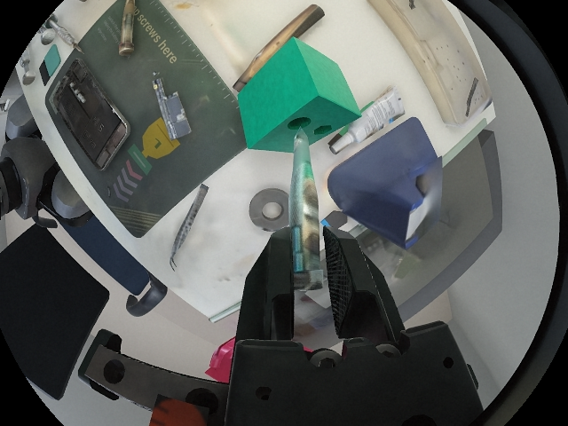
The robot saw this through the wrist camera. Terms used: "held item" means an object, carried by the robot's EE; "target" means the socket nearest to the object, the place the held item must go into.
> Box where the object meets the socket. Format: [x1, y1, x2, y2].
[260, 100, 370, 210]
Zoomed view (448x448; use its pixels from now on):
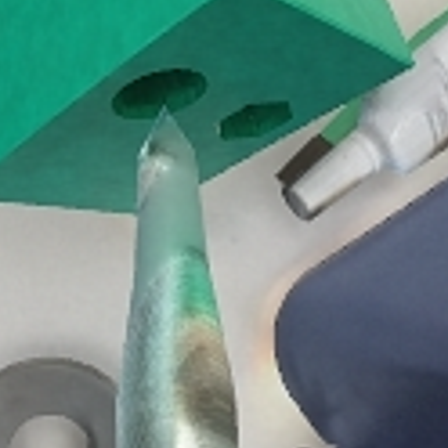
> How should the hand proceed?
Tilt the object's rear end 11 degrees right and 10 degrees away from the camera, pivoting on its leading end. Move the object 2 mm away from the camera. Then slide it straight in.
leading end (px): (164, 105)
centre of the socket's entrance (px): (159, 95)
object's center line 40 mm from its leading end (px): (175, 364)
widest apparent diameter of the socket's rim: 99 px
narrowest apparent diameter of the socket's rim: 44 px
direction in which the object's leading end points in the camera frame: [-0.01, -0.98, 0.22]
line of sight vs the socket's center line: 63 degrees
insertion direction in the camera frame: [-0.23, -0.97, 0.08]
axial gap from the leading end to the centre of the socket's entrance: 3 mm
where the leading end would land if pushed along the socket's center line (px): (159, 89)
